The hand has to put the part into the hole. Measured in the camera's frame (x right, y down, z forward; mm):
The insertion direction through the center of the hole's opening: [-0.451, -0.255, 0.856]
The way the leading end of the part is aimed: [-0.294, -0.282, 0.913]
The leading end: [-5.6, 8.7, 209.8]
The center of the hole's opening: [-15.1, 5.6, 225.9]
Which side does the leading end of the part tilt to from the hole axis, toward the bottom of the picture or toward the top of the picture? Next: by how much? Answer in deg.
0.5° up
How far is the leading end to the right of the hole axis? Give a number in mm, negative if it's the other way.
1.1
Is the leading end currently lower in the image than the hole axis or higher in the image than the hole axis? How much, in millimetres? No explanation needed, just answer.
1.7 mm higher
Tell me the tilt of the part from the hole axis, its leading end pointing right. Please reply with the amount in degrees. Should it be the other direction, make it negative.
9.7
